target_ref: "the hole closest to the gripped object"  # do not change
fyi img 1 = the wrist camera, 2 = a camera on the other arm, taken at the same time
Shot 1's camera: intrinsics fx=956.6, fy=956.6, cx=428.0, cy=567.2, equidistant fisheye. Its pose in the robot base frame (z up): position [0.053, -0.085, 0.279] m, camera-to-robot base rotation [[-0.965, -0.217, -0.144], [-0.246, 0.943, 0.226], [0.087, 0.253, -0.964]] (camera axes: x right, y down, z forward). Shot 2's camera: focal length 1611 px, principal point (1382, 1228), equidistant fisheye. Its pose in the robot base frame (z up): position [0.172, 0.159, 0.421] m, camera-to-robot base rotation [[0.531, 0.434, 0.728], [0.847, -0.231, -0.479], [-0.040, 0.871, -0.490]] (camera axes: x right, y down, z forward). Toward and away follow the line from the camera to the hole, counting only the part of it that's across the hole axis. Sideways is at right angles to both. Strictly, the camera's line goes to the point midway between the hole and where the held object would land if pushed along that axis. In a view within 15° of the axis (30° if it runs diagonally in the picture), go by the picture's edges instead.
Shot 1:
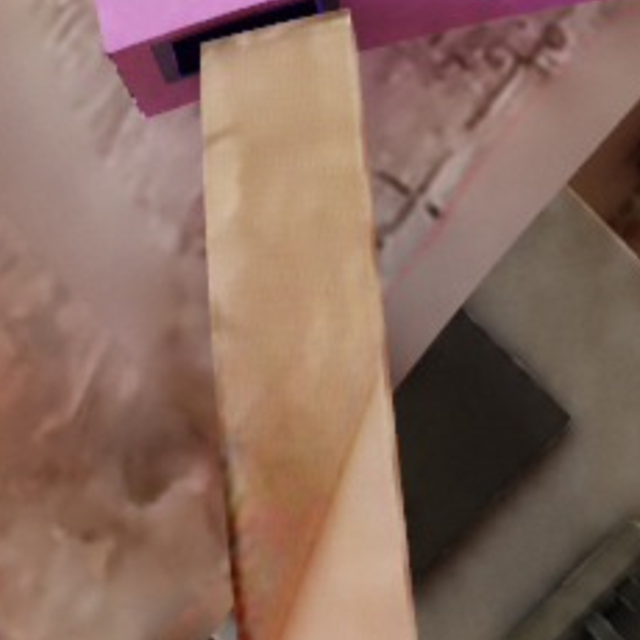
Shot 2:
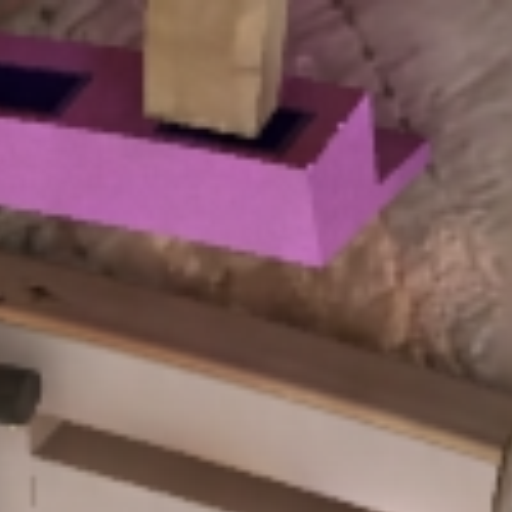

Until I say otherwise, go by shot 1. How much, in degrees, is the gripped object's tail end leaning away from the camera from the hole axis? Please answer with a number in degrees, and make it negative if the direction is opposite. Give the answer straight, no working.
-1
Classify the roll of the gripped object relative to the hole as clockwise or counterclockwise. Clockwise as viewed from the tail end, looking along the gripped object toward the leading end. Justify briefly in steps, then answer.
Across its leading end, its midline runs from (207, 52) to (352, 22)
Matched to the hole, that would run from (205, 48) to (353, 26)
So it's rolled about 6° counterclockwise
=> Counterclockwise
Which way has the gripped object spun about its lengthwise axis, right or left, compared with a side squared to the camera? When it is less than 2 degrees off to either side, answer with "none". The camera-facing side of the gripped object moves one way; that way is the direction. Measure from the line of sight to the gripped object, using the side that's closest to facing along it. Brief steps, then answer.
Across its leading end, its midline runs from (207, 52) to (352, 22)
Square to the camera, that would run from (204, 44) to (353, 30)
So it's rolled about 12° left
=> Left
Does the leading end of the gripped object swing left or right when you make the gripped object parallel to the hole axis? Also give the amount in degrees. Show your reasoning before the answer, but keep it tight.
Leading end at (278, 36)
50 mm back along its center line: (293, 234)
If it were straight, that would be at (338, 225)
The difference has a component of 44.9 px left
At about 4.92 px/mm, that's 44.9 / 4.92 = 9.1 mm
Its tail end leans asin(9.1 / 50) = 10° that way, so its leading end points right
=> Left, 10 degrees
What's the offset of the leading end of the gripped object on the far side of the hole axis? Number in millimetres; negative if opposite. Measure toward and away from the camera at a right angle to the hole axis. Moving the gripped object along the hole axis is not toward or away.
-0.9
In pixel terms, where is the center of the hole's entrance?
(248, 36)
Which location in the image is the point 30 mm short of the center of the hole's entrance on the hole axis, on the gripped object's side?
(280, 143)
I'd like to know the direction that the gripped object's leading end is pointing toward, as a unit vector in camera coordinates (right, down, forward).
[-0.11, -0.99, 0.05]
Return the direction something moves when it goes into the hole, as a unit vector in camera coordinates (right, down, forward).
[-0.29, -0.96, 0.04]
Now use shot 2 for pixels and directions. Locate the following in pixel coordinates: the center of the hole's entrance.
(234, 122)
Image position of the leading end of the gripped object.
(211, 112)
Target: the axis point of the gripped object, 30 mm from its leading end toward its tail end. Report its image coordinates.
(214, 34)
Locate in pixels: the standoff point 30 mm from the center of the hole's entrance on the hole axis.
(221, 39)
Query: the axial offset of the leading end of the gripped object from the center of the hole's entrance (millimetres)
3.2 mm
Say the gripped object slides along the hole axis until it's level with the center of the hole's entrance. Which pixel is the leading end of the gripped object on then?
(212, 120)
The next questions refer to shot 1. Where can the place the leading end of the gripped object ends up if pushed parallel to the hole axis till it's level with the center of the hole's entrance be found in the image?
(275, 25)
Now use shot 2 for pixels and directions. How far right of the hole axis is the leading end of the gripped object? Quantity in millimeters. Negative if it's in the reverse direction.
-5.6
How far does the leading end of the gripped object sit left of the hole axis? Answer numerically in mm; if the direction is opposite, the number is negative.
5.6
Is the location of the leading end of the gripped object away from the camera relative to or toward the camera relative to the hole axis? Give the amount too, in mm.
Away, 3.5 mm
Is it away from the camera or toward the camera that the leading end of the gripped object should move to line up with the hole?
Toward
